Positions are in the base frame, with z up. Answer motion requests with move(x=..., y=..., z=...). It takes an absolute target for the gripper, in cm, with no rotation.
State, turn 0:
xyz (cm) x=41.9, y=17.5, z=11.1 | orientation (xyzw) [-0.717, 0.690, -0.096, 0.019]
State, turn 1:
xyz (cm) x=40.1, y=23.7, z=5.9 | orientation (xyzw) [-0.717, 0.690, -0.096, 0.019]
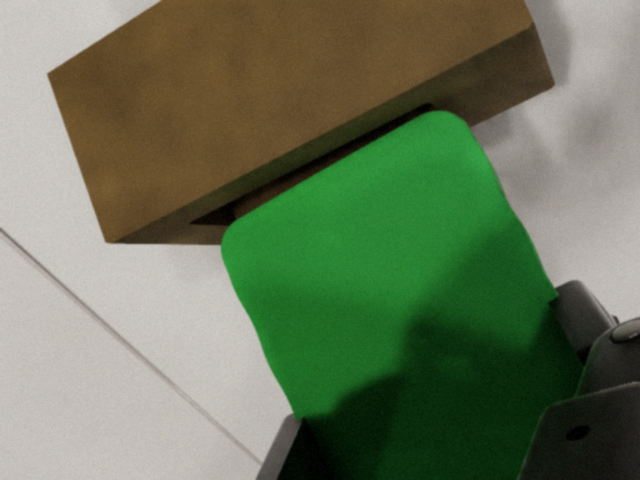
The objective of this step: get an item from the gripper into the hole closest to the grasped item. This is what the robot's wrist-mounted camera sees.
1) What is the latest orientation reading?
[-0.717, 0.690, -0.096, 0.019]
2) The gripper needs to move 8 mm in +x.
move(x=40.9, y=23.7, z=5.9)
